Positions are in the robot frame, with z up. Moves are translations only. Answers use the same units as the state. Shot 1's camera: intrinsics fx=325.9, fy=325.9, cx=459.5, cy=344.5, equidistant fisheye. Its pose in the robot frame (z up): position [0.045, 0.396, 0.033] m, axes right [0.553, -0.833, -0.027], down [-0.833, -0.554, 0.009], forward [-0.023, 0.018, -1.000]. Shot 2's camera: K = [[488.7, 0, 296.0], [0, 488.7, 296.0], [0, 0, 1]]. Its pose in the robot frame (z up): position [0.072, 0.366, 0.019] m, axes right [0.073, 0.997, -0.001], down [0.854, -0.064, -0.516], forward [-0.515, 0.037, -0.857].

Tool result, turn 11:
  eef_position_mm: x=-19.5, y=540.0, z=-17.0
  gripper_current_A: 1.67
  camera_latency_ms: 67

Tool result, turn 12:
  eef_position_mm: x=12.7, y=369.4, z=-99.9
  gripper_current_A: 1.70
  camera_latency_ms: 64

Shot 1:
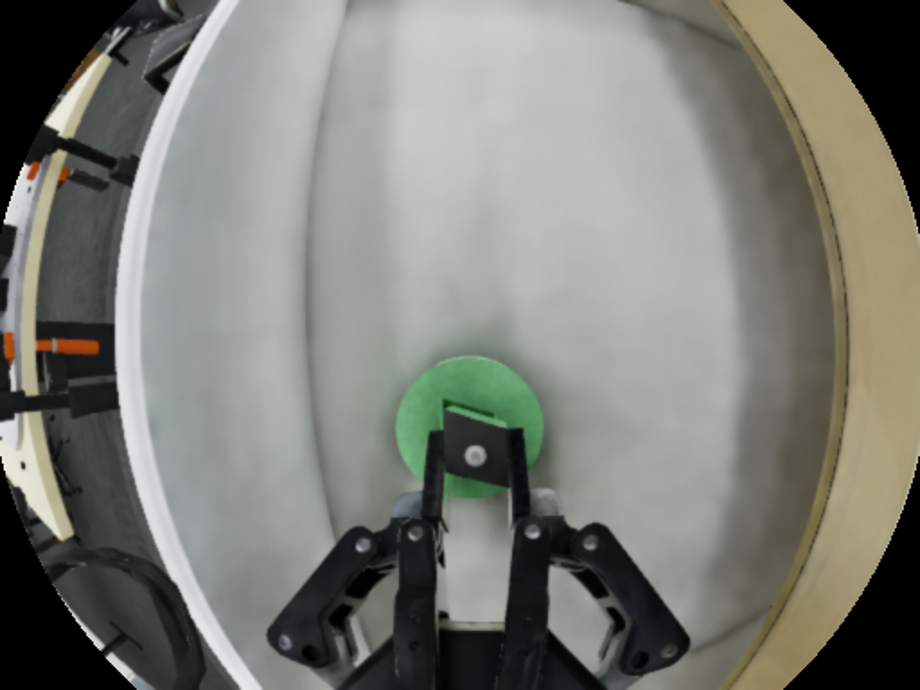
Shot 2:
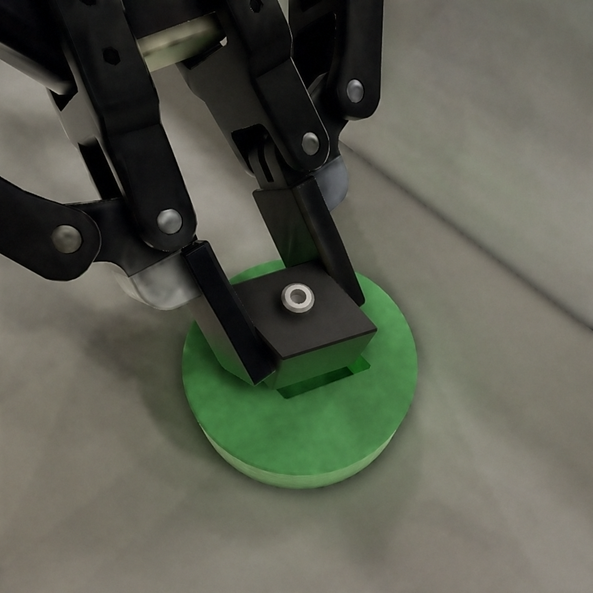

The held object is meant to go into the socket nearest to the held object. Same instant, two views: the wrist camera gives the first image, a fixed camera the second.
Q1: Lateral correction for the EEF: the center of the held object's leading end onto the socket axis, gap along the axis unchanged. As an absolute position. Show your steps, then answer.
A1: Now at x=12.7, y=369.4, z=-99.9
Move by x=-2.2, y=3.8, z=0.0
x: 12.7 - 2.2 = 10.5
y: 369.4 + 3.8 = 373.2
z: -99.9 + 0.0 = -99.9
Final answer: x=10.5, y=373.2, z=-99.9

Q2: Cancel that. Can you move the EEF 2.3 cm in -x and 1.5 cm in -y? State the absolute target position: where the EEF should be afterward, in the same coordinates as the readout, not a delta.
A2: x=-10.3, y=354.4, z=-99.9

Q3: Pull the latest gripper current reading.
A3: 1.70 A
